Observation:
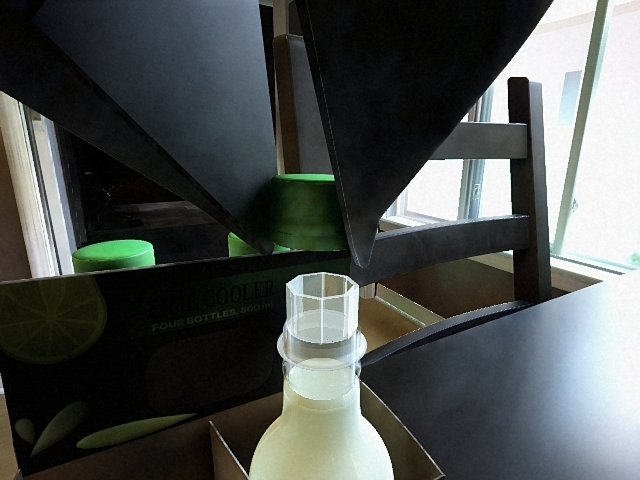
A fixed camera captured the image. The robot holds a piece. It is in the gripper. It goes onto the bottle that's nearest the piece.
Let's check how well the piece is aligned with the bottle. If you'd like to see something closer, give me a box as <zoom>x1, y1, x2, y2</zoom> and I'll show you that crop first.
<zoom>200, 120, 420, 340</zoom>
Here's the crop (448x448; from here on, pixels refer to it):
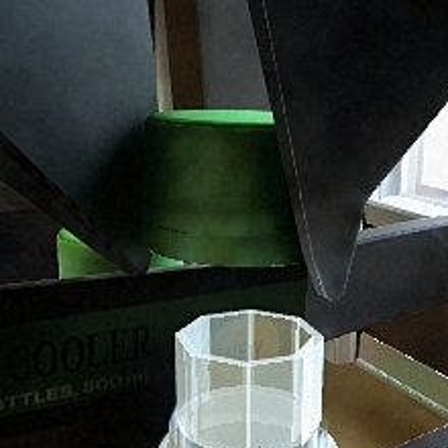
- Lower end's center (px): [238, 241]
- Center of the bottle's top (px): [248, 335]
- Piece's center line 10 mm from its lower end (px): [240, 167]
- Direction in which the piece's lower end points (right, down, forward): [-0.03, 0.97, 0.24]
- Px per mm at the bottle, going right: 7.2
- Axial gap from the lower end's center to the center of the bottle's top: 13.6 mm
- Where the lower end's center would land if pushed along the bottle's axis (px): [238, 336]
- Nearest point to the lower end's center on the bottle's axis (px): [249, 241]

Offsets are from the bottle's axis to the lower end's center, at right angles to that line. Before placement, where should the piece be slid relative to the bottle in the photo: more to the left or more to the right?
It should be slid more to the right.

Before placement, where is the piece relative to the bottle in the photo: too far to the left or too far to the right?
It's too far to the left.

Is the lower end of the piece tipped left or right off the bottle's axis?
Left
